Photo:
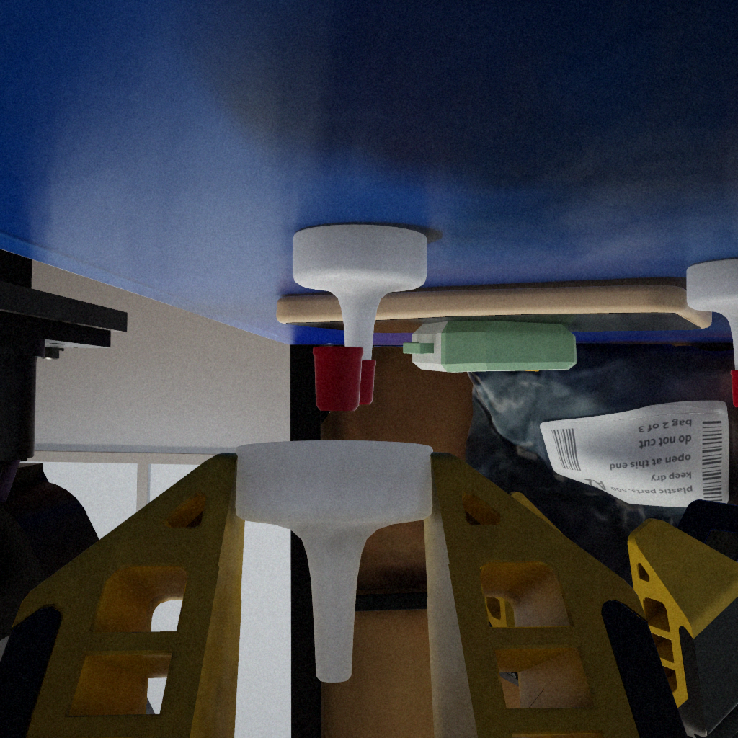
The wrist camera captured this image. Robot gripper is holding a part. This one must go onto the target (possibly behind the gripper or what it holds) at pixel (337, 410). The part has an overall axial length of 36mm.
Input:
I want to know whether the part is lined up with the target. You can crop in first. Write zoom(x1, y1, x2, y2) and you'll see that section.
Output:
zoom(240, 370, 500, 630)
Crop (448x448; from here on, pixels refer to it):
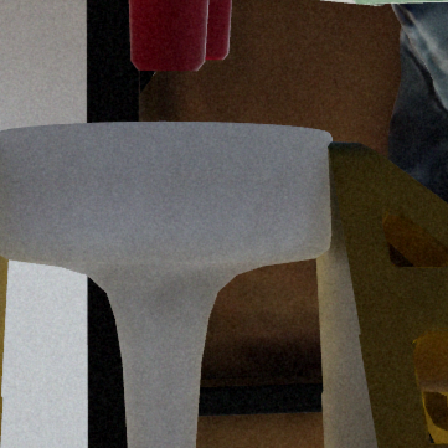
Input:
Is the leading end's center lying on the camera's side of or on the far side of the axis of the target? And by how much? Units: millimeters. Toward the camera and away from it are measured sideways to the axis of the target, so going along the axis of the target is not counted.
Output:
Hard to tell from this view: probably between 17 mm to the camera's side and 2 mm to the far side. I'd look again from closer, or from another side.
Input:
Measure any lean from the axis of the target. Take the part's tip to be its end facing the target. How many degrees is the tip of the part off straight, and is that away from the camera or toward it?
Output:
8°, away from the camera
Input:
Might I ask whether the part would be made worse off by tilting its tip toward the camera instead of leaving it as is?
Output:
No
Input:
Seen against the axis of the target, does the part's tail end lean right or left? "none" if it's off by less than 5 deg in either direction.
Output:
none
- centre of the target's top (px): (167, 70)
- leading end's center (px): (162, 135)
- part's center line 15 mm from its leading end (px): (162, 296)
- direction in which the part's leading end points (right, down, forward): [0.00, -0.99, 0.17]
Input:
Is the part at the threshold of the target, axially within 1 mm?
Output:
no
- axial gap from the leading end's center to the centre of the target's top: 6 mm
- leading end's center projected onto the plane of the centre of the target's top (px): (163, 70)
